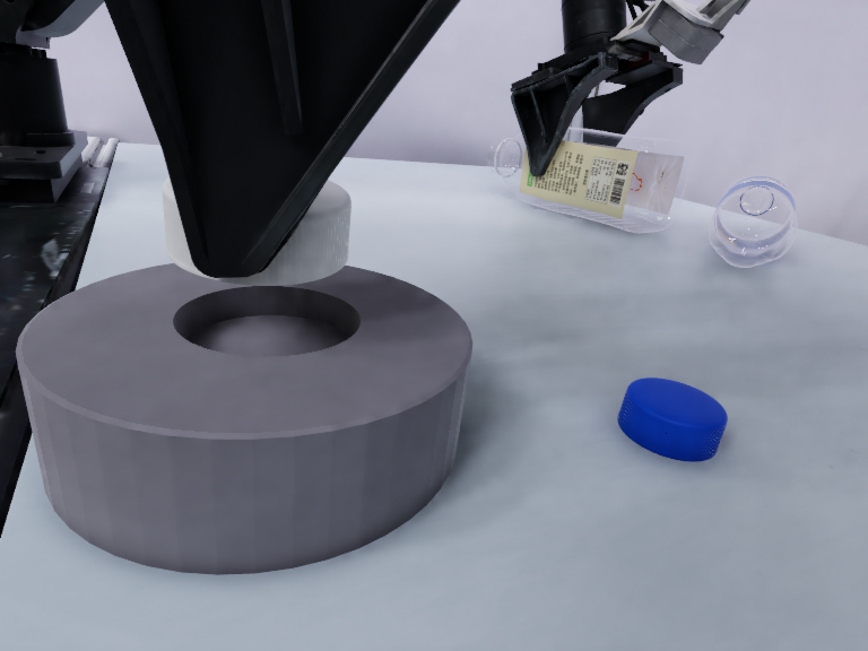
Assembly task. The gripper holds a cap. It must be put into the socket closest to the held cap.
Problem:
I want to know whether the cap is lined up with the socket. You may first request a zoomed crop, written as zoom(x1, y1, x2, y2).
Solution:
zoom(10, 70, 370, 430)
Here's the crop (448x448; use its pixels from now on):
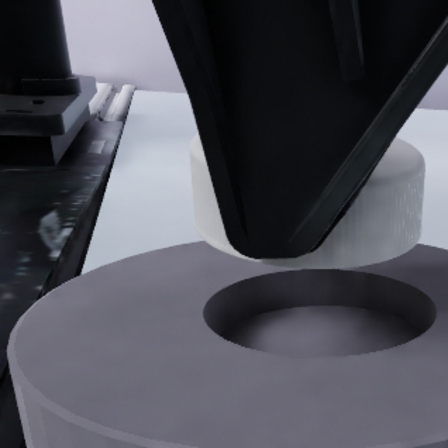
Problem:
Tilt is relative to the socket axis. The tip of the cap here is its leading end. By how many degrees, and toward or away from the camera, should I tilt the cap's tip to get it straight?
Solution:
6 degrees, toward the camera.
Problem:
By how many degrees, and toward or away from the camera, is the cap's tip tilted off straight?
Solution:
6 degrees, away from the camera.
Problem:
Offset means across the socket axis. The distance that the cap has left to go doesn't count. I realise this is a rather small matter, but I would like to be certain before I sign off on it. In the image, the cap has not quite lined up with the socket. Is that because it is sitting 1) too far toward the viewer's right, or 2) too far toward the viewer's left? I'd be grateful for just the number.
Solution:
2
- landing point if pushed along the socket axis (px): (314, 305)
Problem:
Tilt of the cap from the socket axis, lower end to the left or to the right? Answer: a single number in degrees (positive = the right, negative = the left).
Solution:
-1
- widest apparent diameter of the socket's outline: 232 px
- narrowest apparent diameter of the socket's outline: 88 px
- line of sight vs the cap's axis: 68 degrees
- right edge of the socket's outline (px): (435, 306)
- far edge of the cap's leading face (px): (314, 188)
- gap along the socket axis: 17.9 mm
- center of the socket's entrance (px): (325, 306)
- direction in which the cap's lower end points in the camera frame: [-0.15, 0.87, 0.47]
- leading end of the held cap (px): (313, 223)
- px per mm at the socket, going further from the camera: 1.8
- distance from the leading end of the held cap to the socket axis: 2.2 mm
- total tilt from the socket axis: 6 degrees
